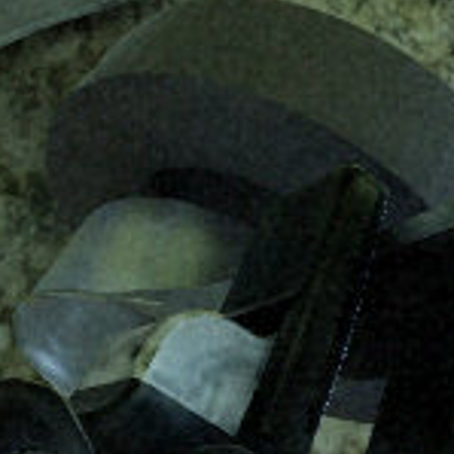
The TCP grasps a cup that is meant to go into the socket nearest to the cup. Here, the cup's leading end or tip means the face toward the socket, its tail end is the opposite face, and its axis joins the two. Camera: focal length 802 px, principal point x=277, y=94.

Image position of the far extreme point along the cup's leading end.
x=174, y=324

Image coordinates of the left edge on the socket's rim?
x=128, y=196

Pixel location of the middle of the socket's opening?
x=249, y=274

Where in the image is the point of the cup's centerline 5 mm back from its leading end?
x=192, y=296

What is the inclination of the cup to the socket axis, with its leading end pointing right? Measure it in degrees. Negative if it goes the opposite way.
-7

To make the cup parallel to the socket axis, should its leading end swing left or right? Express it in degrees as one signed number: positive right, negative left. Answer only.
7

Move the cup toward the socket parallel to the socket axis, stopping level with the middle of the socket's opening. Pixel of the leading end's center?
x=216, y=254

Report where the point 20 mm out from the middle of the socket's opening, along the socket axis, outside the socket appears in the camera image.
x=203, y=350

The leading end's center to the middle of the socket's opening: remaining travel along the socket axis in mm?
6 mm

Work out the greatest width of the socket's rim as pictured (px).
293 px

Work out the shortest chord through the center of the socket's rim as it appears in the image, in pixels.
147 px

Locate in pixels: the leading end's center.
x=201, y=276

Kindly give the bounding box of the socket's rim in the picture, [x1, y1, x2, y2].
[127, 166, 386, 366]

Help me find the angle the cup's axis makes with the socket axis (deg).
7°
